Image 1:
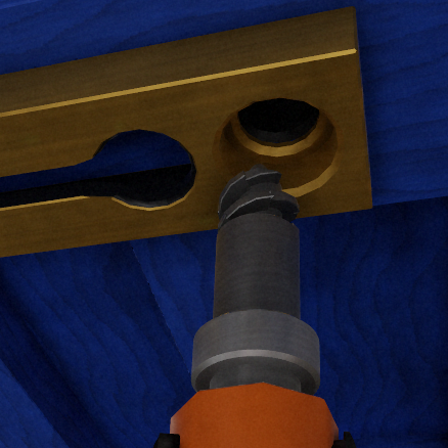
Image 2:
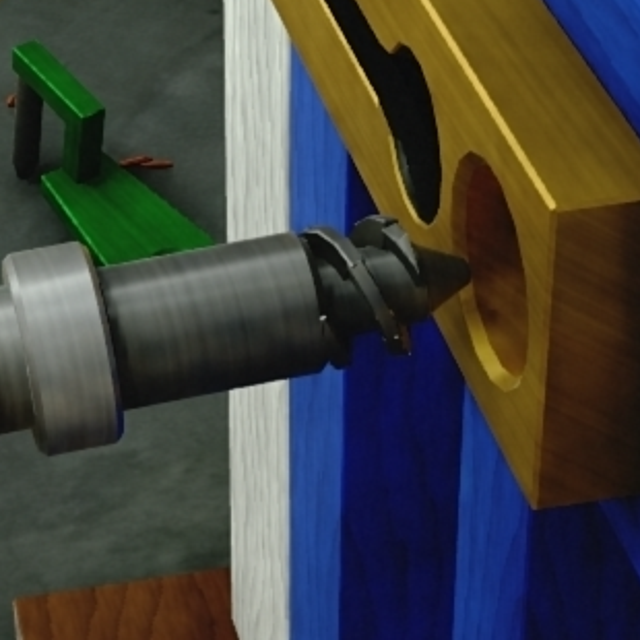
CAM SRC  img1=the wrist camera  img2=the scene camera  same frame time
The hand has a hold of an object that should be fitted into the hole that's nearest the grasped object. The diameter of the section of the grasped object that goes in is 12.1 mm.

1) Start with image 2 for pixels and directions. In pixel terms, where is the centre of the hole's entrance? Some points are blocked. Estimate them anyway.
(492, 270)

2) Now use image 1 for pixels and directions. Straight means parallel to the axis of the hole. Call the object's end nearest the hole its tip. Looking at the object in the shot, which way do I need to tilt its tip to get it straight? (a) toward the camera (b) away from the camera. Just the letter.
b

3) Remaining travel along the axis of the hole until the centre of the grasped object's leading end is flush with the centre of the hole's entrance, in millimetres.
0.9 mm

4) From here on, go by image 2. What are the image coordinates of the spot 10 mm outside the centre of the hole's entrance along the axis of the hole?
(373, 286)

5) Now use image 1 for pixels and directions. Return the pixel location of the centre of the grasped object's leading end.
(259, 167)

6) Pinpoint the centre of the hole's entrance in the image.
(277, 149)

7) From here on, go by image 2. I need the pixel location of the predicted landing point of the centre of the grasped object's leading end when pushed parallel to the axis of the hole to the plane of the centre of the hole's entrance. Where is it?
(478, 268)

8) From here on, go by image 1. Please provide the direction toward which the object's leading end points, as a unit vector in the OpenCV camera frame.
[0.06, -0.89, 0.46]

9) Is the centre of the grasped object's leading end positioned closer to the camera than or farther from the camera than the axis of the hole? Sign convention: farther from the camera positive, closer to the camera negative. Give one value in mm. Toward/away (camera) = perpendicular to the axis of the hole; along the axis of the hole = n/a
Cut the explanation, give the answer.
2.7

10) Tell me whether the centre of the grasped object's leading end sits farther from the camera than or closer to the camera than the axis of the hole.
farther

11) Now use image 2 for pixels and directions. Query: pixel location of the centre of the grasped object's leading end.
(468, 270)

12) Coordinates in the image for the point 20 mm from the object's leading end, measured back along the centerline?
(234, 315)

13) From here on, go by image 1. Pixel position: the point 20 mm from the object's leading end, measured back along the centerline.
(257, 274)

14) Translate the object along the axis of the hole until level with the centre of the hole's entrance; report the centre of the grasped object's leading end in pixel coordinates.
(259, 163)

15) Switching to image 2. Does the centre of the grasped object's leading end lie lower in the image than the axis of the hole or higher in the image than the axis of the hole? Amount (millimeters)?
0.3 mm higher
